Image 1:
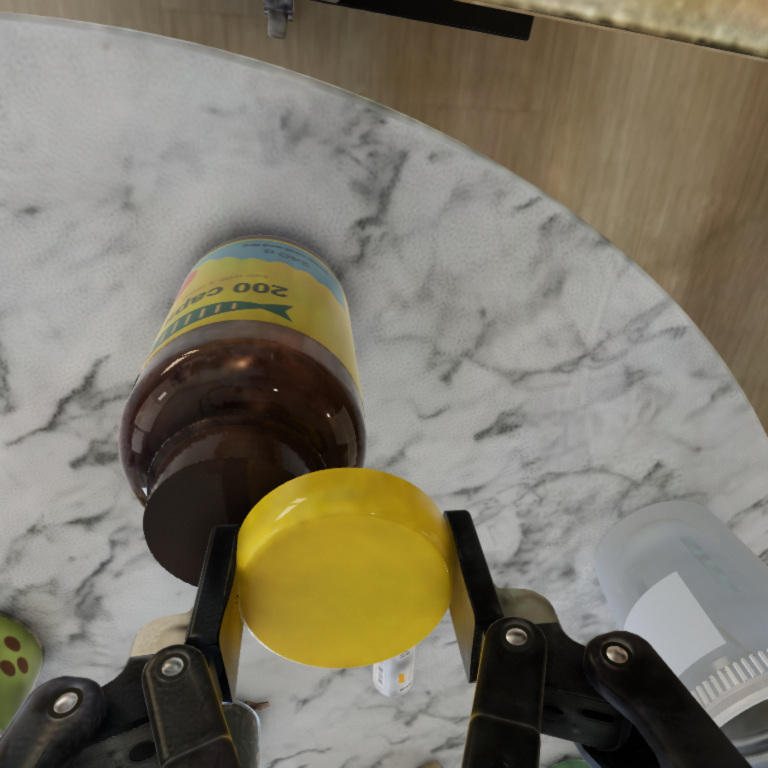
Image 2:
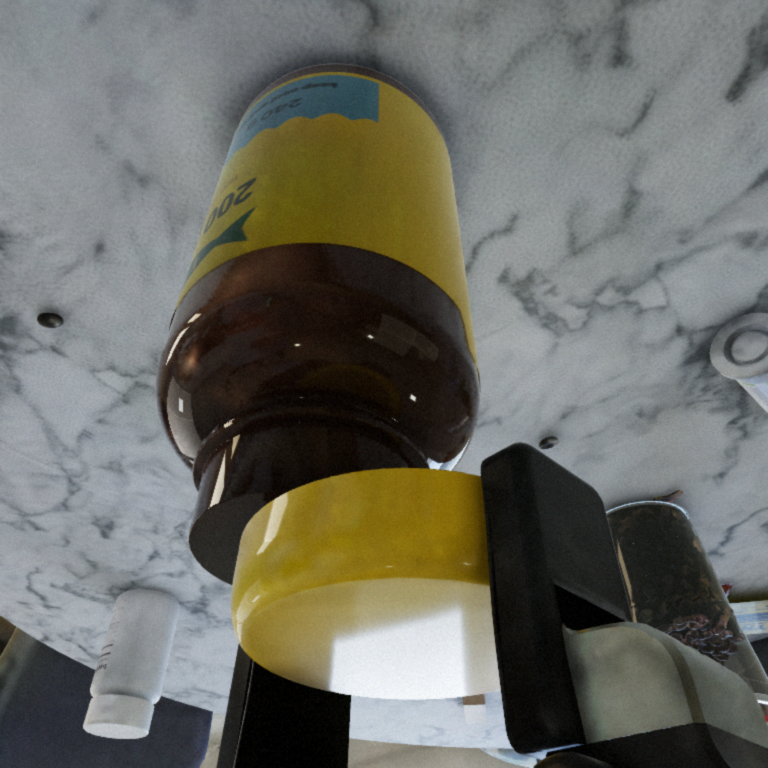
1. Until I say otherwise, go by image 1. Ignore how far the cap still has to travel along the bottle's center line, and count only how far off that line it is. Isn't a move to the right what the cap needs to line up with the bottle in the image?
No
